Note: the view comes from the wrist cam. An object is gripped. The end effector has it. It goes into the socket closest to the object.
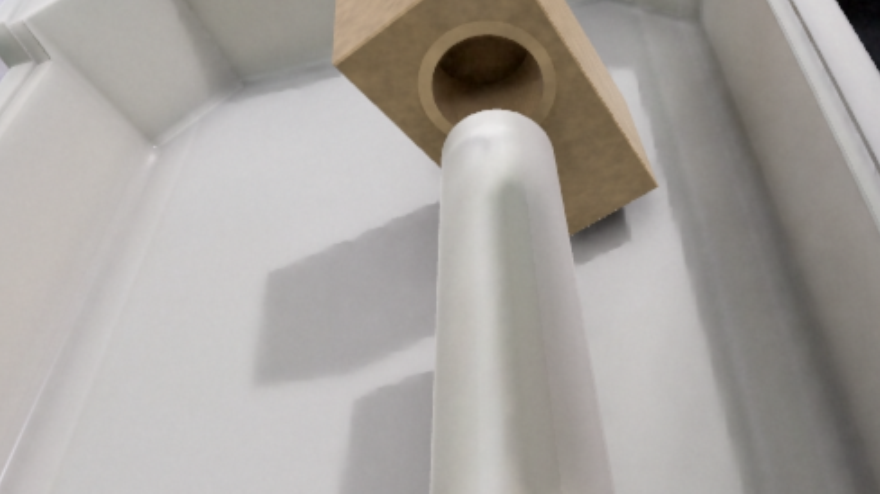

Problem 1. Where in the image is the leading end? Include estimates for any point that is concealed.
[498, 161]

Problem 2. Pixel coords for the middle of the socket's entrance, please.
[488, 89]

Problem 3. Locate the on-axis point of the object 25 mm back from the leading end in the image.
[503, 226]

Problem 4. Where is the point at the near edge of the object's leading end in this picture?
[489, 108]

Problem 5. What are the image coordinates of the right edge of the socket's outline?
[543, 81]

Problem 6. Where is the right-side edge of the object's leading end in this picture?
[554, 154]

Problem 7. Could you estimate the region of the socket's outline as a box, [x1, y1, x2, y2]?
[431, 35, 543, 136]

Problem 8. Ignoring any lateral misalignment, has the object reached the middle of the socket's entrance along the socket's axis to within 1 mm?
No

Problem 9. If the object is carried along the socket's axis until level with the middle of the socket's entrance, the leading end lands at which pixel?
[490, 113]

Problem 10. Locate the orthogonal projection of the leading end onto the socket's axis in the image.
[497, 137]

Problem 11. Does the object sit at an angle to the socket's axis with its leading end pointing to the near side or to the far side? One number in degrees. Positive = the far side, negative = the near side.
7

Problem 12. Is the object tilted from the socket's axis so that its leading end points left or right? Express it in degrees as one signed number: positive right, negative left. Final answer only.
3

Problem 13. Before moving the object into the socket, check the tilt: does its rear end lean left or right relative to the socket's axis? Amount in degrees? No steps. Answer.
Left, 3 degrees

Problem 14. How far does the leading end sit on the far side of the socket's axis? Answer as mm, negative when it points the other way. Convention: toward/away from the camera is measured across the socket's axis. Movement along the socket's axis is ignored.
6.8

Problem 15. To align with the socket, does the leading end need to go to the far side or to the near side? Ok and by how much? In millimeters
Near side, 6.8 mm
